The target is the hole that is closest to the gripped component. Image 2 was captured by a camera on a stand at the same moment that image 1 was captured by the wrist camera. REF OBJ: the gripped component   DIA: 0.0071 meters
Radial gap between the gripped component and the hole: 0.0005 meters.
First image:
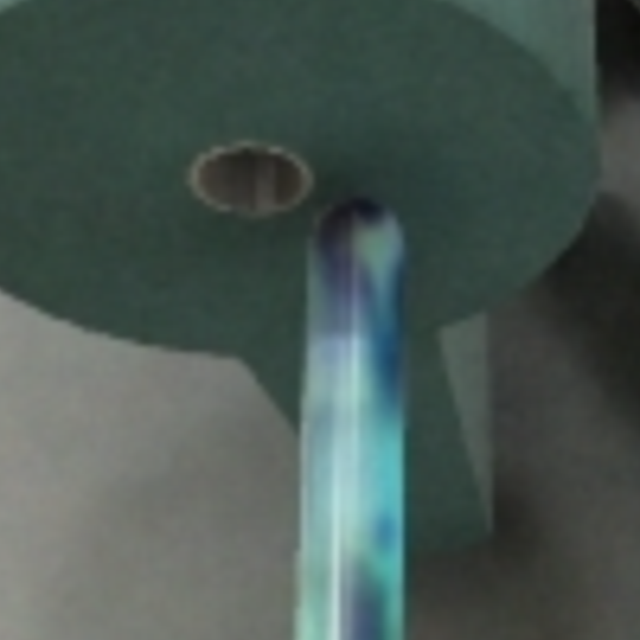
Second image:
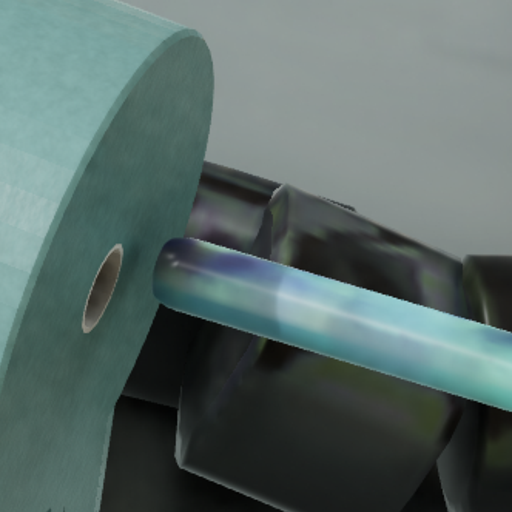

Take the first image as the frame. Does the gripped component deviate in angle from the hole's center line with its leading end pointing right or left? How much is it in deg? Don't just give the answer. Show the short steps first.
Leading end at x=356, y=222
30 mm back along its center line: x=351, y=558
If it were straight, that would be at x=357, y=581
The difference has a component of 7.0 px left
At about 14.33 px/mm, that's 7.0 / 14.33 = 0.5 mm
Its rear end leans asin(0.5 / 30) = 1° that way, so its leading end points right
Answer: 1 degree right
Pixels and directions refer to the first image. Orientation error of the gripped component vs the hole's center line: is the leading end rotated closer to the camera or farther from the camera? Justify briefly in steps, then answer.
Leading end at x=356, y=222
30 mm back along its center line: x=351, y=558
If it were straight, that would be at x=357, y=581
The difference has a component of 20.8 px closer to the camera
At about 6.45 px/mm, that's 20.8 / 6.45 = 3.2 mm
Its rear end leans asin(3.2 / 30) = 6° that way, so its leading end points farther from the camera
Answer: Farther
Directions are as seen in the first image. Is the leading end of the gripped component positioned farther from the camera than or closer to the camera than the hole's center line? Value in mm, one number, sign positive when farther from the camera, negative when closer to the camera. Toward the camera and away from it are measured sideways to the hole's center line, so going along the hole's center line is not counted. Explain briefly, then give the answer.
The first image: leading end at x=356, y=222, hole at x=251, y=179
The second image: leading end at x=161, y=267, hole at x=102, y=288
Let g be the gap along the axis, d the offset away from the first image's camera, and s the offset to the right in the first image
s ≈ 7.9 mm
In the first image it looks 2.8 mm out along the axis: 0.82 g + 0.57 d - 0.01 s = 2.8
In the second image it looks -4.0 mm across the axis (down is positive): 0.81 d - 0.58 s = -4.0
Solving: g = 3.0 mm, d = 0.7 mm
Answer: +0.7
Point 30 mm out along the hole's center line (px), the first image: x=245, y=536
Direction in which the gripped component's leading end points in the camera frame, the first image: [-0.02, -0.86, 0.51]
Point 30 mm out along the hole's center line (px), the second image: x=392, y=402
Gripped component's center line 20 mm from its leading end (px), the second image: x=354, y=325
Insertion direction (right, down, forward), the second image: [-0.90, -0.35, 0.24]
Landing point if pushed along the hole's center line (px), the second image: x=132, y=256
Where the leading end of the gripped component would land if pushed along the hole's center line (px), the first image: x=356, y=188
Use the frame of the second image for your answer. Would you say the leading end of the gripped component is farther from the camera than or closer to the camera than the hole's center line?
Farther
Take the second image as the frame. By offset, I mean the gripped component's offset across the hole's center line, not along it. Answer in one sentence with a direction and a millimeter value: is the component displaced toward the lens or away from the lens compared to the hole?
It is displaced 6.9 mm away from the lens.
